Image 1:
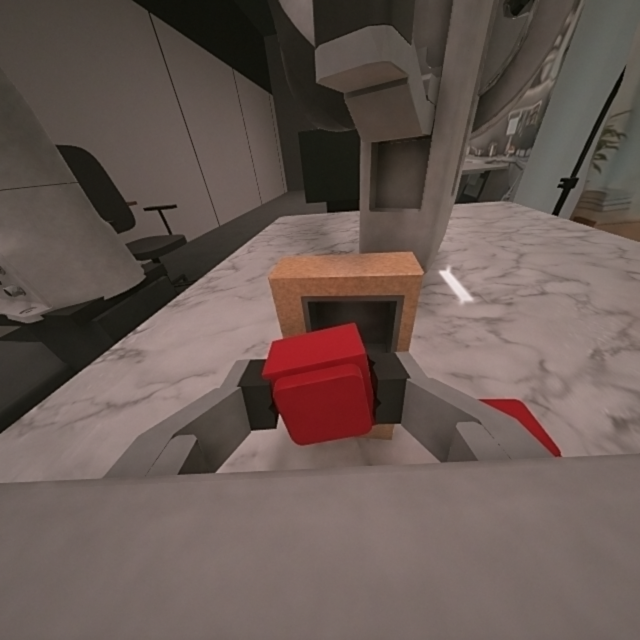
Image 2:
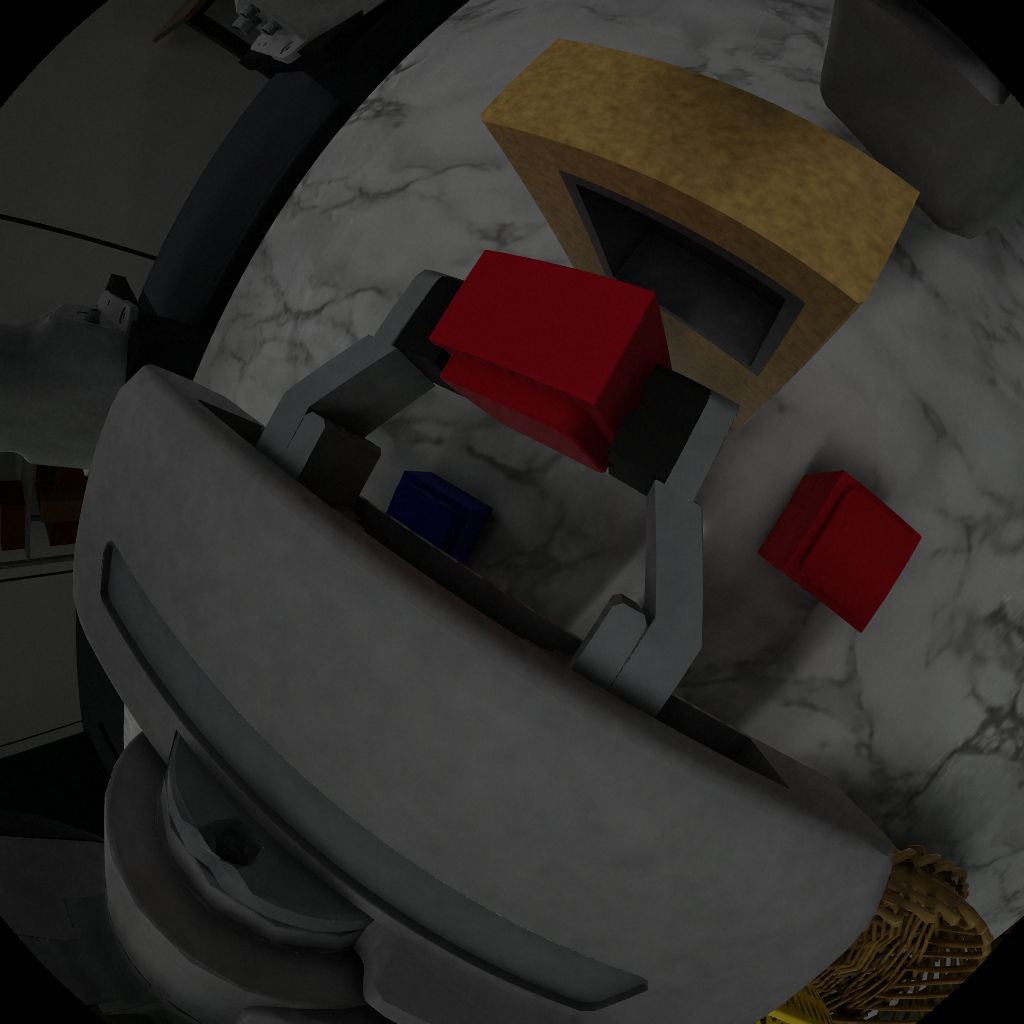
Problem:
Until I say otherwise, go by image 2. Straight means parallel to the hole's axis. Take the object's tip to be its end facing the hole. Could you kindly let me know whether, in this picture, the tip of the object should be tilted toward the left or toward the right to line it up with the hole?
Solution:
The tip should be tilted toward the right.
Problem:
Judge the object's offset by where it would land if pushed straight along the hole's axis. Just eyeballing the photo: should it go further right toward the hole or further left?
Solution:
It should go further right.
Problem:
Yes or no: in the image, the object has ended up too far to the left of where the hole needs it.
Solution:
Yes
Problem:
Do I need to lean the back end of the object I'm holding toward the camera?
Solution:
No.
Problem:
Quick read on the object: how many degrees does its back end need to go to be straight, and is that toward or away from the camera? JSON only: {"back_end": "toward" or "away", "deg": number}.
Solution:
{"back_end": "away", "deg": 12}
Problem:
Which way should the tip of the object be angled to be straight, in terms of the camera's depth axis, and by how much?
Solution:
Toward the camera, 12°
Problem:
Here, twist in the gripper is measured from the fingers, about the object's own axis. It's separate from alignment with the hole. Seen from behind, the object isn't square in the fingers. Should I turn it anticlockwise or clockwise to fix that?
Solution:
clockwise
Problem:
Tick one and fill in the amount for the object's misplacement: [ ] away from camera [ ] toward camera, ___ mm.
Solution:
Away from camera, 8 mm
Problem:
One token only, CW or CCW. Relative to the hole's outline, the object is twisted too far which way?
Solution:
CCW
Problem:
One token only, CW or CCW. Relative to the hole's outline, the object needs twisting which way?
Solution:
CW
